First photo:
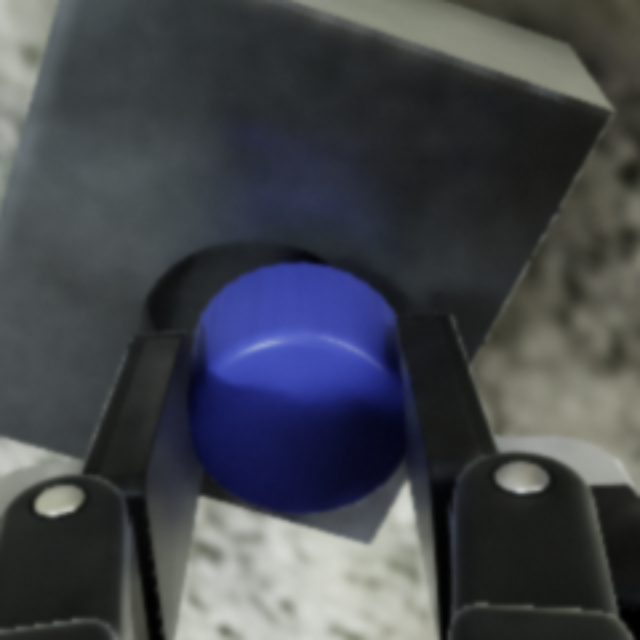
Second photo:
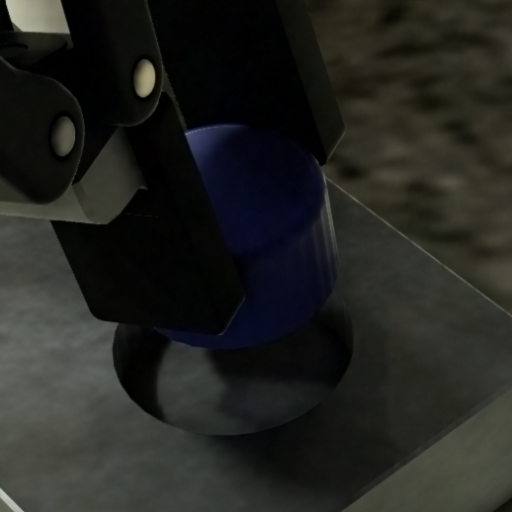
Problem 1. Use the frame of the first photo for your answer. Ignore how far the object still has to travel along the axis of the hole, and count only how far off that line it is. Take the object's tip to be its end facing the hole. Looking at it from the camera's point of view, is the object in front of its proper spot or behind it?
front

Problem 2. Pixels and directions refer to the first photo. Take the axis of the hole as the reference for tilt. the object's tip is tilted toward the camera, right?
no

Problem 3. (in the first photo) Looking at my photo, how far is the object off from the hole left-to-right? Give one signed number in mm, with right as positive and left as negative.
+6.6 mm

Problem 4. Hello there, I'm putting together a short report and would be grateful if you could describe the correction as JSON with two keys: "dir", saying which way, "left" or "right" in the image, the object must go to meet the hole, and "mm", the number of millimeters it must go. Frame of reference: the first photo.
{"dir": "left", "mm": 6.6}

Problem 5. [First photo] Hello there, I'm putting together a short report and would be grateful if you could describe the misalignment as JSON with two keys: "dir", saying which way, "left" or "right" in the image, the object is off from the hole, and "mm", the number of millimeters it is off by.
{"dir": "right", "mm": 6.6}
